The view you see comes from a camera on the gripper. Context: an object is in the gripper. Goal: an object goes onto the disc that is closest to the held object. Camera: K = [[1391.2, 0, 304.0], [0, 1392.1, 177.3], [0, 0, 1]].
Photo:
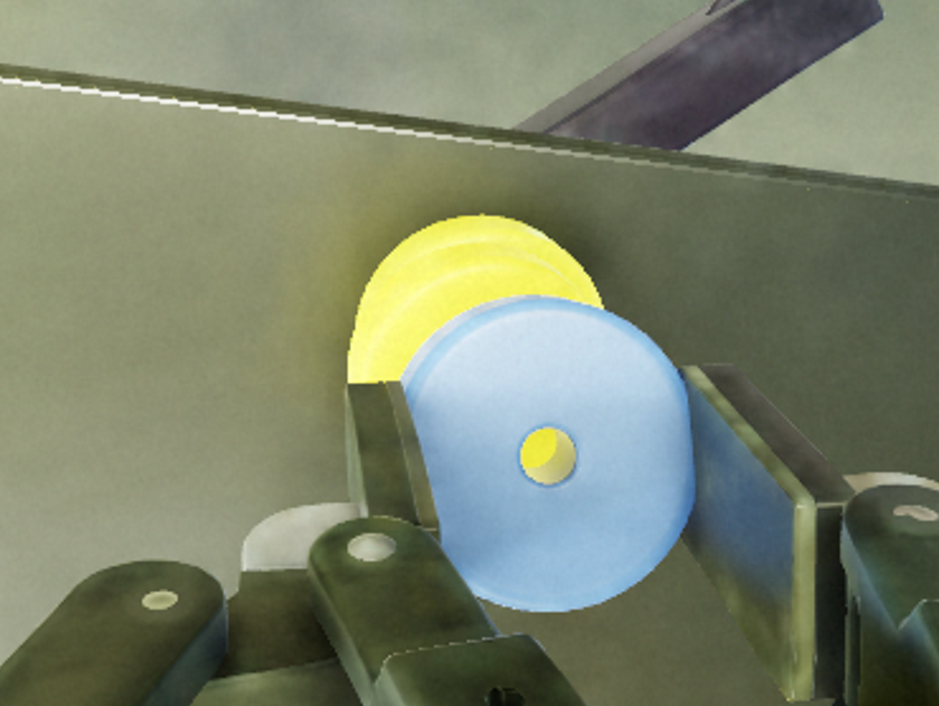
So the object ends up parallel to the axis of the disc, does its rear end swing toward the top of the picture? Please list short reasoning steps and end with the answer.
Leading end at (530, 441)
10 mm back along its center line: (547, 455)
If it were straight, that would be at (554, 474)
The difference has a component of 18.5 px toward the top of the picture
At about 8.1 px/mm, that's 18.5 / 8.1 = 2.3 mm
Its rear end leans asin(2.3 / 10) = 13° that way, so its leading end points toward the bottom of the picture
Final answer: no
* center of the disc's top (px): (489, 388)
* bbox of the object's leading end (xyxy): [384, 294, 676, 589]
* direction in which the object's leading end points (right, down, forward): [-0.04, 0.03, 1.00]
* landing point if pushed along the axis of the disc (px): (491, 387)
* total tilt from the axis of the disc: 14°
